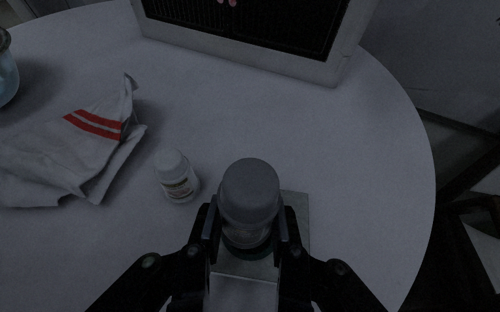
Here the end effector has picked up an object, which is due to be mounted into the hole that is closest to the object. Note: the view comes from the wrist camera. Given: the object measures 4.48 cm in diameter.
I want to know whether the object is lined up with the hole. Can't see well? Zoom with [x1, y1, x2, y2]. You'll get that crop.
[160, 160, 310, 310]
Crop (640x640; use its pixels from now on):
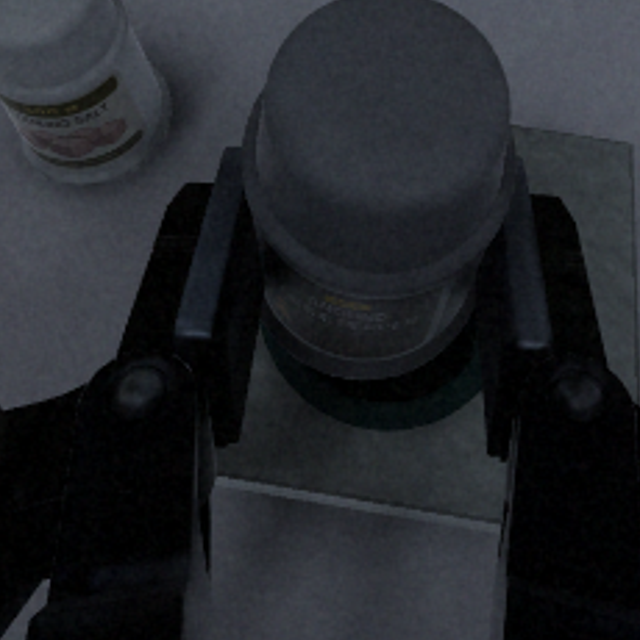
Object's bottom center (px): [365, 249]
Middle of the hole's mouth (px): [387, 283]
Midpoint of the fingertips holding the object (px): [369, 194]
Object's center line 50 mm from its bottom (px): [380, 146]
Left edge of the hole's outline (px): [279, 281]
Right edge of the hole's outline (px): [494, 284]
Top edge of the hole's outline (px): [387, 180]
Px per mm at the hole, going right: 4.4
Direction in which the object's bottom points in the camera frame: [-0.06, 0.55, 0.83]

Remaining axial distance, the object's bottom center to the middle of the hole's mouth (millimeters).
Unclear from nearly end-on: roughly 23 to 44 mm. A look from the side would help.
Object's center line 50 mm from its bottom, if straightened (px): [378, 141]
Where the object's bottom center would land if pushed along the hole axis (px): [358, 297]

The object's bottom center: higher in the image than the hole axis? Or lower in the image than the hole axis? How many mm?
Lower, 3 mm

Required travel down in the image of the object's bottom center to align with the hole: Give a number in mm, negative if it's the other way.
-3

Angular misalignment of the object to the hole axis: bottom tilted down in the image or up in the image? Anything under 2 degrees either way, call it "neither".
neither

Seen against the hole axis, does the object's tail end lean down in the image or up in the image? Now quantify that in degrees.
Down, 1 degree

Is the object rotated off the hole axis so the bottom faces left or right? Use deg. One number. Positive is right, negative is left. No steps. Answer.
0
